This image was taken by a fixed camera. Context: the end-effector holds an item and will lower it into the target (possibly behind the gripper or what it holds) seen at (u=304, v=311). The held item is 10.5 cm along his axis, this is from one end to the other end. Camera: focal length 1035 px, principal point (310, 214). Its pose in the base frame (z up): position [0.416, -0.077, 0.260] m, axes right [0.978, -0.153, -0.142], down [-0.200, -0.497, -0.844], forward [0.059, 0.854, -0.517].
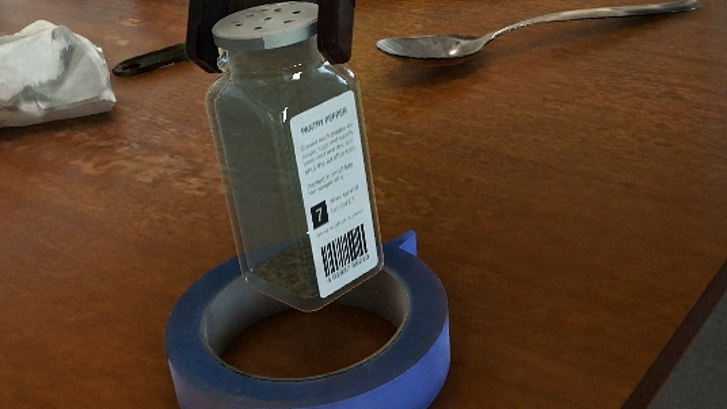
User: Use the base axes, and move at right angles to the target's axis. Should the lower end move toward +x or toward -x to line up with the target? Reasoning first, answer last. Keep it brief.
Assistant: Move to the right ≈ -6.1 mm, along [1.00, -0.05, 0.00]
Move away from the viewer ≈ -16.5 mm, along [0.05, 1.00, 0.00]
x: -6.1 × 1.0 + -16.5 × 0.05 = -6.9 mm
So: -x
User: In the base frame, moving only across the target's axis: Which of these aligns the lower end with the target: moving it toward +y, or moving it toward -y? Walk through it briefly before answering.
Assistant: Move to the right ≈ -6.1 mm, along [1.00, -0.05, 0.00]
Move away from the viewer ≈ -16.5 mm, along [0.05, 1.00, 0.00]
y: -6.1 × -0.05 + -16.5 × 1.0 = -16.2 mm
So: -y
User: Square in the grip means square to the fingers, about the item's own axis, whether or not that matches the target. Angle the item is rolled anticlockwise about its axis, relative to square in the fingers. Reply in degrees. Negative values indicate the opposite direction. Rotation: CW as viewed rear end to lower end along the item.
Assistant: -33
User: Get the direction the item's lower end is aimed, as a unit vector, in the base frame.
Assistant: [0.00, -0.09, -1.00]
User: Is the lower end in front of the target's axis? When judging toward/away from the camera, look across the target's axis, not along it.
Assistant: no
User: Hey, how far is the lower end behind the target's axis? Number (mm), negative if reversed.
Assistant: +16.5
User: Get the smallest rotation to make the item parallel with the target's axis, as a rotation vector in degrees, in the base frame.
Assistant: [5, 0, 0]
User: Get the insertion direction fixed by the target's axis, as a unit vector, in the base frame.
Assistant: [0.00, 0.00, -1.00]
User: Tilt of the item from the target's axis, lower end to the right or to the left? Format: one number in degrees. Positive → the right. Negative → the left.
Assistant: 0
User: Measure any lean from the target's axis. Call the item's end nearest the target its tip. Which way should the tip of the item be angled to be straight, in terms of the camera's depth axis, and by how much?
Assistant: Away from the camera, 5°
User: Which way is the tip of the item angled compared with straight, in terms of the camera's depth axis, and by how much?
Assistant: Toward the camera, 5°
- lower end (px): (314, 276)
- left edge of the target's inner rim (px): (203, 329)
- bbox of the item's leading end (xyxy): [240, 241, 388, 317]
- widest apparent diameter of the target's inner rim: 203 px
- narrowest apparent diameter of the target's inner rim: 119 px
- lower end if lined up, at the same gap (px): (302, 304)
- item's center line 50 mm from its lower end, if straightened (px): (295, 165)
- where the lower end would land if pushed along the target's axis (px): (315, 284)
